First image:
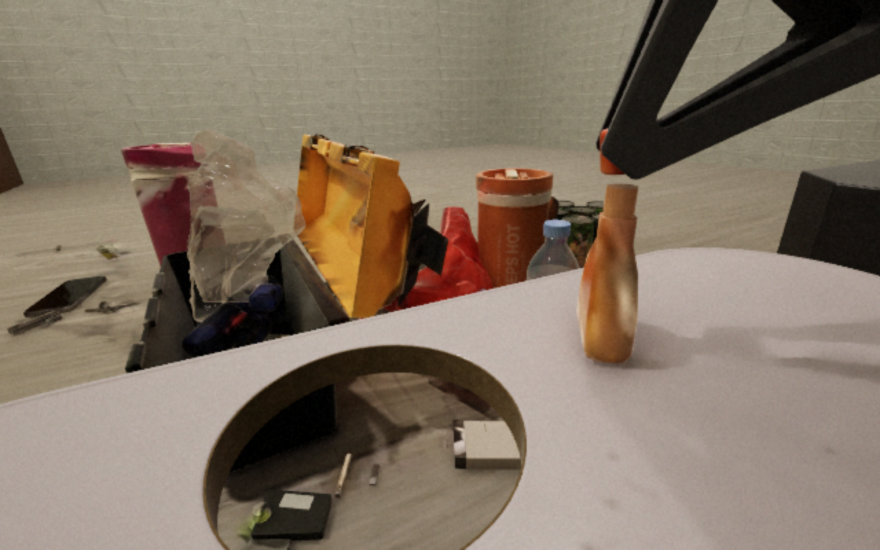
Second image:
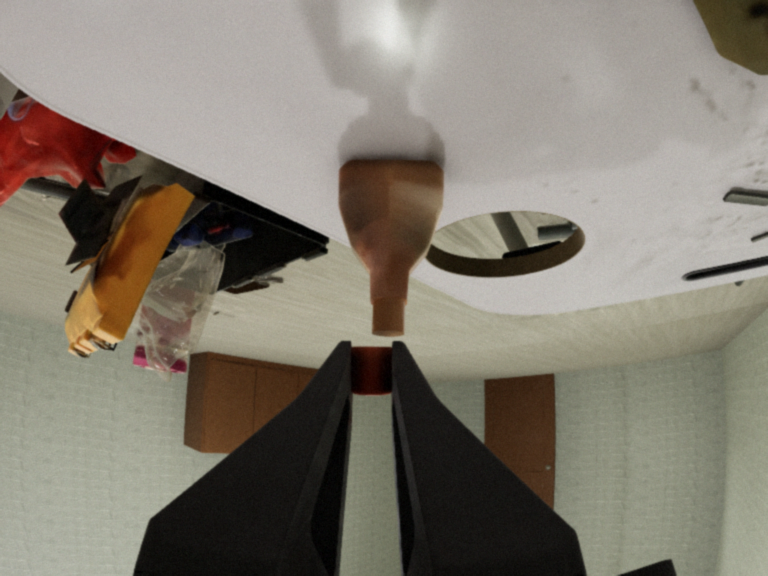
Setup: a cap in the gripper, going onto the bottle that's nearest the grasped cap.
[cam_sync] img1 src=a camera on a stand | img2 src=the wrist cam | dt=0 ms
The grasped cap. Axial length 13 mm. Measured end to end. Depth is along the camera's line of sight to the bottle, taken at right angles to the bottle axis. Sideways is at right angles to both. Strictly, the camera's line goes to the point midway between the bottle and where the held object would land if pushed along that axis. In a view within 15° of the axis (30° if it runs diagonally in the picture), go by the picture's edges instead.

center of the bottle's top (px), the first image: (622,186)
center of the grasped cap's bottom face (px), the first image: (621,171)
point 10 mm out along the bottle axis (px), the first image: (626,153)
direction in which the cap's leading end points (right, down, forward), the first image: [0.17, 0.91, 0.36]
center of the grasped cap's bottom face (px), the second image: (371,346)
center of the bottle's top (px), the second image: (388,333)
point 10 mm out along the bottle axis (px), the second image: (387,368)
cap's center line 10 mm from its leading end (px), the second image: (371,381)
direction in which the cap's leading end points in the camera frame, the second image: [0.00, -0.99, 0.16]
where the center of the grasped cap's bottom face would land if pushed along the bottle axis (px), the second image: (372,333)
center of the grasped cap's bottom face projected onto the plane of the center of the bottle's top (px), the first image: (619,183)
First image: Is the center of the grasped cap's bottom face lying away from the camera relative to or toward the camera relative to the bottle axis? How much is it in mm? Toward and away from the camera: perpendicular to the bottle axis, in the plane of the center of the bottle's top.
away, 4.5 mm
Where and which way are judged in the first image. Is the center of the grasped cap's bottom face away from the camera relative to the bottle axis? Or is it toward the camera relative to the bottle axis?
away
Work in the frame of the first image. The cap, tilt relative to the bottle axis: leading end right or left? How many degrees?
right, 8°
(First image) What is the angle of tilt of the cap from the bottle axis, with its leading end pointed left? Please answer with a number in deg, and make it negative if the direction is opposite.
-8
